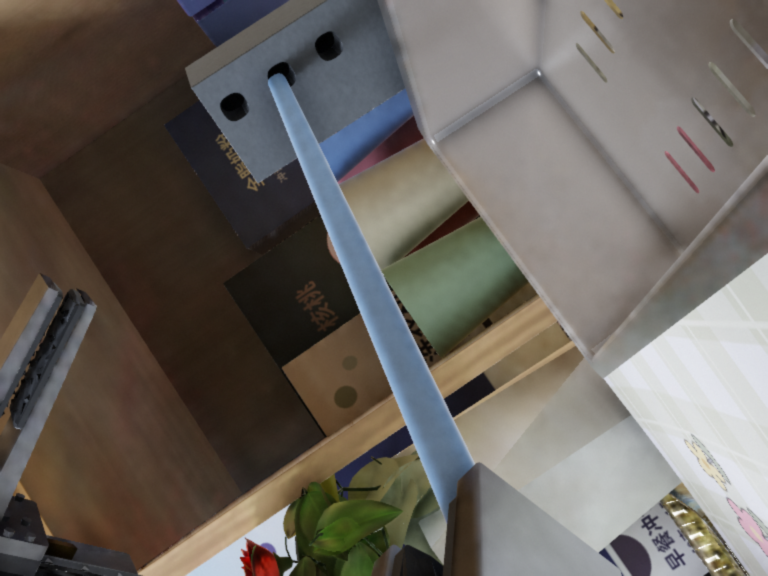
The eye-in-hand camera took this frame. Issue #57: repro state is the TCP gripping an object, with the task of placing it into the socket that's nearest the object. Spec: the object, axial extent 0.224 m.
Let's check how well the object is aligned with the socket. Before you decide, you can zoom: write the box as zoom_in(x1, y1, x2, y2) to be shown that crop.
zoom_in(210, 30, 310, 130)
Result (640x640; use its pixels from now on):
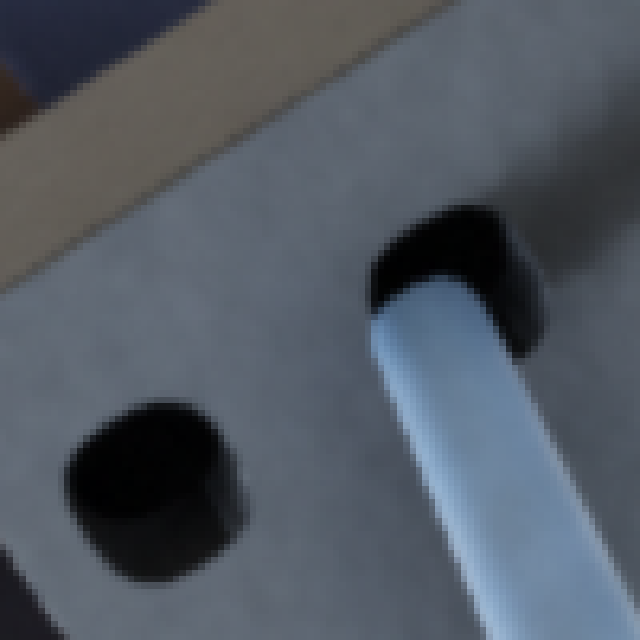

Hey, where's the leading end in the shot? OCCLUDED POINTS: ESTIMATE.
(429, 327)

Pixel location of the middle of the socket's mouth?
(460, 298)

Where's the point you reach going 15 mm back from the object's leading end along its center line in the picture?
(499, 484)

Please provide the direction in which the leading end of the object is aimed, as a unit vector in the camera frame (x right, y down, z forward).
[-0.28, -0.60, 0.75]

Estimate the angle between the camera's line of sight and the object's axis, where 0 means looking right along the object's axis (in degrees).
26°

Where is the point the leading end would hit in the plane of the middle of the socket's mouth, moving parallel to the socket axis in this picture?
(423, 319)

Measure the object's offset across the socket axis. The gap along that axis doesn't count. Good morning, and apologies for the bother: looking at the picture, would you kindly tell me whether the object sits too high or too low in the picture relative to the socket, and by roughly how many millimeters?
Too low, by 0.8 mm

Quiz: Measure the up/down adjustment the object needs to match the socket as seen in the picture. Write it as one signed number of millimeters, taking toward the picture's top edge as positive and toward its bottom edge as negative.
+0.8 mm

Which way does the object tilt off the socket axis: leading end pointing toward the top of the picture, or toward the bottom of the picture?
up

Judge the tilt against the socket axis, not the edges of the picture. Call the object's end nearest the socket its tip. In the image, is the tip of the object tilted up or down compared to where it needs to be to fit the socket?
up

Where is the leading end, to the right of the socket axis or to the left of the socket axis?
left

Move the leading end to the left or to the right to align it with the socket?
right
